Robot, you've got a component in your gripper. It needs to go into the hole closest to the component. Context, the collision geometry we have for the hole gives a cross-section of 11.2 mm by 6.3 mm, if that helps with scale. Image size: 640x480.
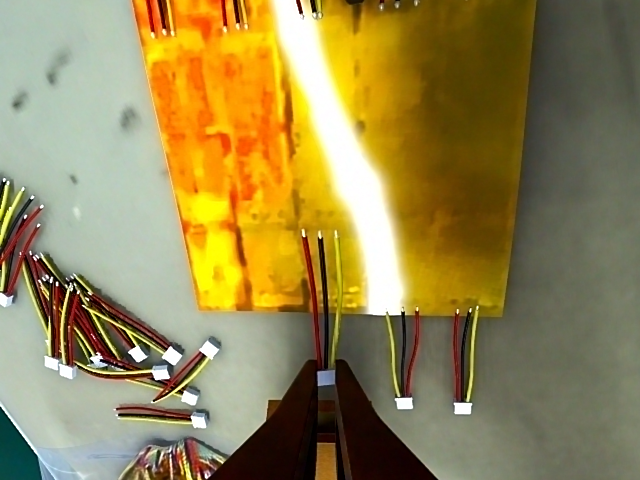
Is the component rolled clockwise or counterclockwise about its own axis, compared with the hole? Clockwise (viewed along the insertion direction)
counterclockwise
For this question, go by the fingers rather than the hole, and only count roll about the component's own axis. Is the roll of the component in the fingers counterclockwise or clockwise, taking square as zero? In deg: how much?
counterclockwise, 9°
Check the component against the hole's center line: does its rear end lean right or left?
left
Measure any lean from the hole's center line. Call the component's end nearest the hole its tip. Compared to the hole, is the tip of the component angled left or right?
Right.
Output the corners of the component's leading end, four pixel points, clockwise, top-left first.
(314, 379), (334, 377), (336, 385), (315, 387)
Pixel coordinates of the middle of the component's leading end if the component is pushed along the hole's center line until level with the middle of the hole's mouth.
(323, 408)
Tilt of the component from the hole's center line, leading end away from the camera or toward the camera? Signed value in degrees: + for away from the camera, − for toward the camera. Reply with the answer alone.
-9
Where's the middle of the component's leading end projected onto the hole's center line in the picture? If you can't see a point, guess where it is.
(324, 397)
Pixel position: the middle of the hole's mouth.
(323, 422)
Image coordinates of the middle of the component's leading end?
(325, 382)
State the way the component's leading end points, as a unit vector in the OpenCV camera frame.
[-0.01, 0.89, 0.46]
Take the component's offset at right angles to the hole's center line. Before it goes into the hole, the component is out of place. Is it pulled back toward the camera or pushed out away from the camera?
Pushed out
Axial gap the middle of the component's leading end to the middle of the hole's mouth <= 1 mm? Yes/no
no
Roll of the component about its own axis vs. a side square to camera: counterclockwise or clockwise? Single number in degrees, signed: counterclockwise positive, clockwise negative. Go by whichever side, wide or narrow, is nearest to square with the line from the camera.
9
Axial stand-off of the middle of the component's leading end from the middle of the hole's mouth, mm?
15 mm
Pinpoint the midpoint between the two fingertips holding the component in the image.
(326, 375)
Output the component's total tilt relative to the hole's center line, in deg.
10°
